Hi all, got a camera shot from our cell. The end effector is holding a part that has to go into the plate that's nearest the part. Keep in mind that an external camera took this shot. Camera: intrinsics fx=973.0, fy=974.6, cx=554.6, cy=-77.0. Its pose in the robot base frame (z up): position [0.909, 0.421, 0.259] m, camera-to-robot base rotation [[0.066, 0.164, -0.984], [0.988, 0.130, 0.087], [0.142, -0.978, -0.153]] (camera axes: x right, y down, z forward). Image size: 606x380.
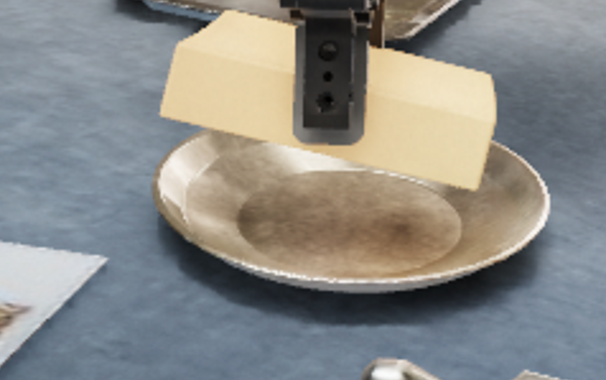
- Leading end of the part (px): [335, 125]
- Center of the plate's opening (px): [359, 178]
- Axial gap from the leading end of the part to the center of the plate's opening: 21.9 mm
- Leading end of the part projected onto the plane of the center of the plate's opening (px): [328, 184]
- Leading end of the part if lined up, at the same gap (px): [366, 120]
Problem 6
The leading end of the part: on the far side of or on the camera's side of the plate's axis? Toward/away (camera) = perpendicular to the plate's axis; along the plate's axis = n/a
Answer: Camera's side
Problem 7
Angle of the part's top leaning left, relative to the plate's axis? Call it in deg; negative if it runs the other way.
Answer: -8
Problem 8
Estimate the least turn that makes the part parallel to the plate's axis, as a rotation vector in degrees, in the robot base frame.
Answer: [8, 6, 0]
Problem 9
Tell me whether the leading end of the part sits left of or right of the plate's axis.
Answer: Left
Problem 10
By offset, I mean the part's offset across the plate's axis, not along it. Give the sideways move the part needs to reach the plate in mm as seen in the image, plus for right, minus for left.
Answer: +10.4 mm
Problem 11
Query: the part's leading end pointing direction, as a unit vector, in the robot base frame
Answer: [0.10, -0.13, -0.99]
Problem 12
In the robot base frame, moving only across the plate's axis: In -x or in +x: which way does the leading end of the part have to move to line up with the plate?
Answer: -x
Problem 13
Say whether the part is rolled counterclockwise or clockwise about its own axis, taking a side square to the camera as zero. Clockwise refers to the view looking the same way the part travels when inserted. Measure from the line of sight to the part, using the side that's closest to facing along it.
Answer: Clockwise
